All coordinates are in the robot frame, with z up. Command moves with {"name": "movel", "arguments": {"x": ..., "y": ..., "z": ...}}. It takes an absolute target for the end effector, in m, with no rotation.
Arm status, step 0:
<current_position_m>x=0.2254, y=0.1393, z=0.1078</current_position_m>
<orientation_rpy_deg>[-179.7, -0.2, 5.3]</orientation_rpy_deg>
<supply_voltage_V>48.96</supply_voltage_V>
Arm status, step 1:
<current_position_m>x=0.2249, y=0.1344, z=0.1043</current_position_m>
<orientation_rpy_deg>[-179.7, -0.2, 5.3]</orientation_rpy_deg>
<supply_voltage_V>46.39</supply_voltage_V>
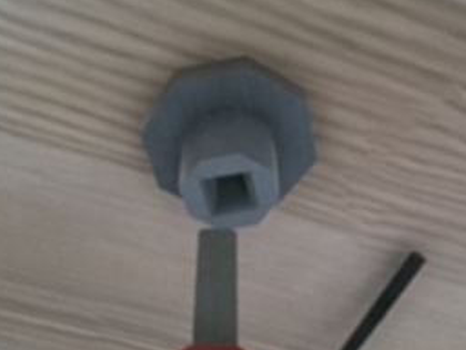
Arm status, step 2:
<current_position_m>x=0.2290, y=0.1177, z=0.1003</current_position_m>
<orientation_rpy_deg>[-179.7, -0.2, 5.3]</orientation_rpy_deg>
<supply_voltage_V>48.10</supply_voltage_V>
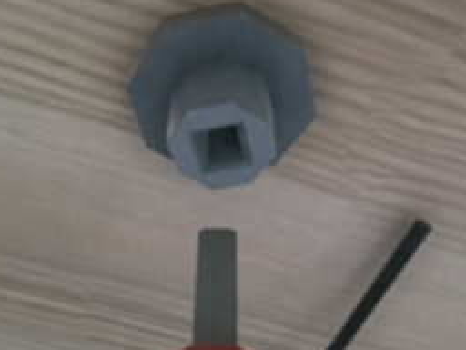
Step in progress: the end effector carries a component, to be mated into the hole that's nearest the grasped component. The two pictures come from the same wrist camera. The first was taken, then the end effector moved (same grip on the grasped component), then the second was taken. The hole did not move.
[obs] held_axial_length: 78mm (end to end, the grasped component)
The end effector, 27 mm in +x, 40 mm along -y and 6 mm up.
{"name": "movel", "arguments": {"x": 0.2560, "y": 0.0777, "z": 0.1063}}

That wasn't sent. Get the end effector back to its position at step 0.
{"name": "movel", "arguments": {"x": 0.2254, "y": 0.1393, "z": 0.1078}}
